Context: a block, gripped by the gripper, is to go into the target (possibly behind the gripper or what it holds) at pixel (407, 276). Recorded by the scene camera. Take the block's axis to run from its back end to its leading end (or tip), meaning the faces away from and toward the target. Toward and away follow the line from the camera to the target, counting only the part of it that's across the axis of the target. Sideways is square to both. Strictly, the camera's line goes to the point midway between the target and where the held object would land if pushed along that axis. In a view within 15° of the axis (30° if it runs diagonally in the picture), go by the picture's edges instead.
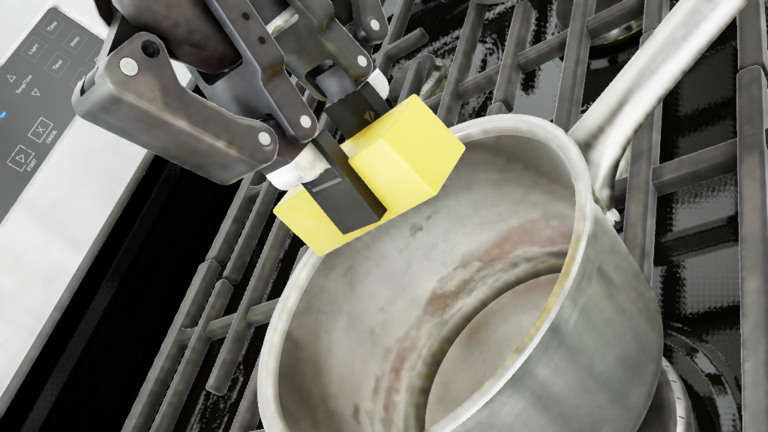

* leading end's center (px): x=388, y=206
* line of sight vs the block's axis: 76.3°
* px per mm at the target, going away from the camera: 1.4
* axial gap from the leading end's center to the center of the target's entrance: 13.1 mm
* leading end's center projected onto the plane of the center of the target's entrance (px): x=411, y=226
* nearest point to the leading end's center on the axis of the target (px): x=384, y=256
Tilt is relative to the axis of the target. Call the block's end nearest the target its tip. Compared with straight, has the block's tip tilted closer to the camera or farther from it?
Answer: Closer to the camera.
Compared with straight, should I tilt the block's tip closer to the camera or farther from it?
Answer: Farther from the camera.
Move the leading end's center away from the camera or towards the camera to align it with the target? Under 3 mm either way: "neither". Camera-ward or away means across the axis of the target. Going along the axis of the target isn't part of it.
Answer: towards
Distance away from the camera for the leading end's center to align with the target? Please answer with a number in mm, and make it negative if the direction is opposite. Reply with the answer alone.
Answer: -22.6
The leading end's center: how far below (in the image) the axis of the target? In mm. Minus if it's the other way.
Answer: -15.3
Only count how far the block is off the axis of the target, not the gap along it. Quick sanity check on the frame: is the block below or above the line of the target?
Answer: Above
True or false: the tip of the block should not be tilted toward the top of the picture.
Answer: False
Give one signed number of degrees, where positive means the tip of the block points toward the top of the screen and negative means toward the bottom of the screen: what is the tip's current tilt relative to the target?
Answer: -3.8
